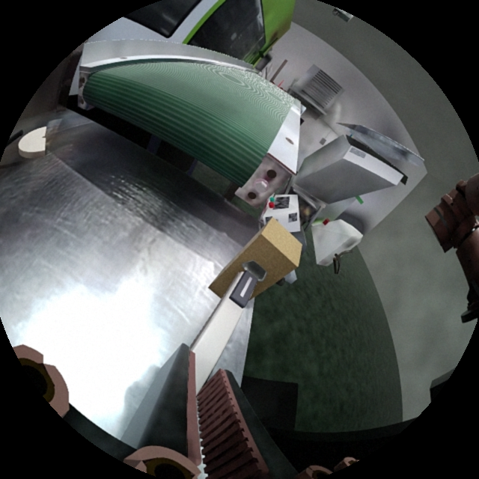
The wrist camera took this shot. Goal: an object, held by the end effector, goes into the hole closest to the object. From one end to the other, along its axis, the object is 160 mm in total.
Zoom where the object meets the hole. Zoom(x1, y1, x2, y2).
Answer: zoom(200, 240, 300, 340)
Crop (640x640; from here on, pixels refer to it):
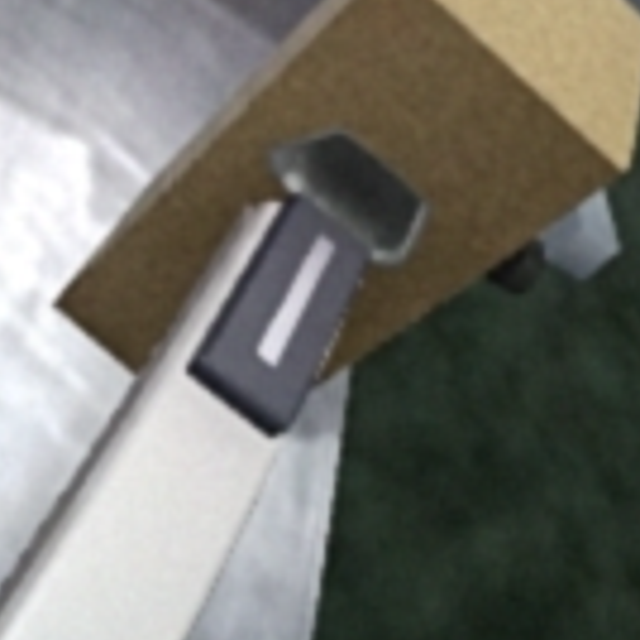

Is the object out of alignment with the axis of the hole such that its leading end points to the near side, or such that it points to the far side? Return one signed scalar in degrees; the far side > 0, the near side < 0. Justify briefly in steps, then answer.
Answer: If it were straight, the object would be seen about 44° from end-on
It's seen about 45° from end-on
Its tail end leans 45 - 44 = 1° to the far side, so its leading end points to the near side
Final answer: -1

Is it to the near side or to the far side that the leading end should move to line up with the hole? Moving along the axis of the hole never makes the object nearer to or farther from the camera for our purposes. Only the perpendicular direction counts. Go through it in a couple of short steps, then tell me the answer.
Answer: Leading end at (314, 235), hole at (353, 194)
Gap along the axis ≈ 4.0 mm
Pushed straight in, it lands at (325, 215)
Its miss has a component of 32.0 px to the far side
Scale that way ≈ 6.34 px/mm
Offset = 32.0 / 6.34 = 5.0 mm
Final answer: near side
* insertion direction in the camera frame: [0.38, -0.44, 0.81]
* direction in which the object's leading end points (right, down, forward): [0.37, -0.46, 0.80]
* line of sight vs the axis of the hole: 41°
